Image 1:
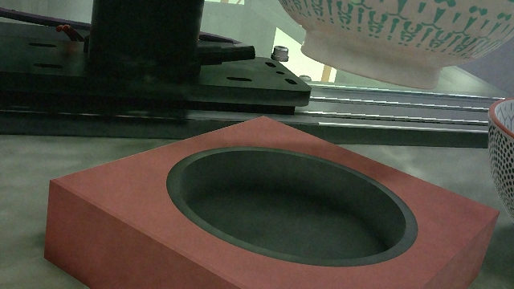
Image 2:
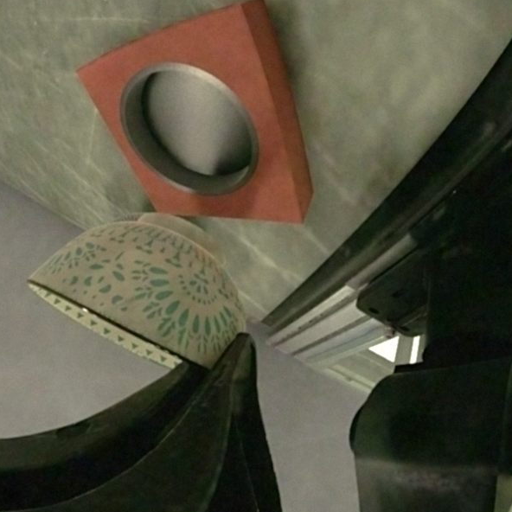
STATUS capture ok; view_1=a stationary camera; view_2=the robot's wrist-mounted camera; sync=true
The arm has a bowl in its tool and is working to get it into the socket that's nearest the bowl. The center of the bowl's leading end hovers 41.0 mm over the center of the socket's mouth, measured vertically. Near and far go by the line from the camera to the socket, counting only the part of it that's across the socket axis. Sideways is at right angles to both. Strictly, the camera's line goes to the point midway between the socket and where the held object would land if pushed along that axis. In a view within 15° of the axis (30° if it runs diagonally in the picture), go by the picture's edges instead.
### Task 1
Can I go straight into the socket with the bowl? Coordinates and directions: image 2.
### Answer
No. Swing the bowl's back end 6 deg to the left and 4 deg nearer to the camera, pivoting on its leading end. Move the bowl 35.4 mm to the left and 24.5 mm nearer to the camera. Then guide it straight in.
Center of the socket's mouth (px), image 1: [292, 197]
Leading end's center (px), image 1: [367, 69]
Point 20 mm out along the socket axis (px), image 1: [304, 145]
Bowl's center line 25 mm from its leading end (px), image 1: [386, 5]
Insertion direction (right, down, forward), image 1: [-0.18, 0.92, 0.36]
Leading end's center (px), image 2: [181, 242]
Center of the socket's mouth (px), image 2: [183, 136]
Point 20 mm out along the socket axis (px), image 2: [164, 156]
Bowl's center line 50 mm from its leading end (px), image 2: [139, 323]
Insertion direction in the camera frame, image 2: [0.45, -0.75, 0.49]
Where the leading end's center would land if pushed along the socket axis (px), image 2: [213, 194]
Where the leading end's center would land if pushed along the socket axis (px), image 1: [343, 166]
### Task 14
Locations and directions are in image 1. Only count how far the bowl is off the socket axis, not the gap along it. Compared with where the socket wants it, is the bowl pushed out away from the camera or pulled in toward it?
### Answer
Pushed out
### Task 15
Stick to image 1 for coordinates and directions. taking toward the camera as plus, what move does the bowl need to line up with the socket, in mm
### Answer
+40.0 mm
